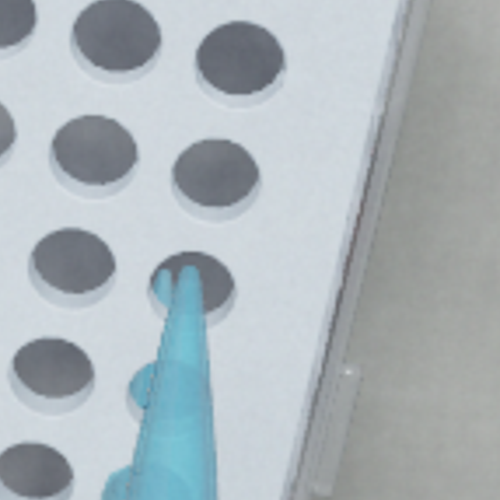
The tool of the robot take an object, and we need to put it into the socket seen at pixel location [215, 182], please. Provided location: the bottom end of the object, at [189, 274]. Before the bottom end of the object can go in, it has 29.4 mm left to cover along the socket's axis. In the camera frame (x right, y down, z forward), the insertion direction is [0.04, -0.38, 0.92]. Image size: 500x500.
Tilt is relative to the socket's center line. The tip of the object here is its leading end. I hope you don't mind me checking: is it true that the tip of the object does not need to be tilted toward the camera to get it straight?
Yes
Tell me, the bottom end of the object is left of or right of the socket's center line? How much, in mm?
Left, 1.6 mm
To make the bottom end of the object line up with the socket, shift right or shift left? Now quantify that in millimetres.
Right, 1.6 mm
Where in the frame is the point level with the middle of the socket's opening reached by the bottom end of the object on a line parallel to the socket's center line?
[198, 140]
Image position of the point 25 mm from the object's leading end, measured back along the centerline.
[174, 460]
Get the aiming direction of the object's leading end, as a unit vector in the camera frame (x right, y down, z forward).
[0.05, -0.47, 0.88]
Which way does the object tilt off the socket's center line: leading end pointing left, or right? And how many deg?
Right, 0.4°
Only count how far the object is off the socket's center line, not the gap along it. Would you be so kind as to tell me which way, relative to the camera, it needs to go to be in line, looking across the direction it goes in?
Away from the camera
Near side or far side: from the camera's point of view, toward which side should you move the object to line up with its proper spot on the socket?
Far side
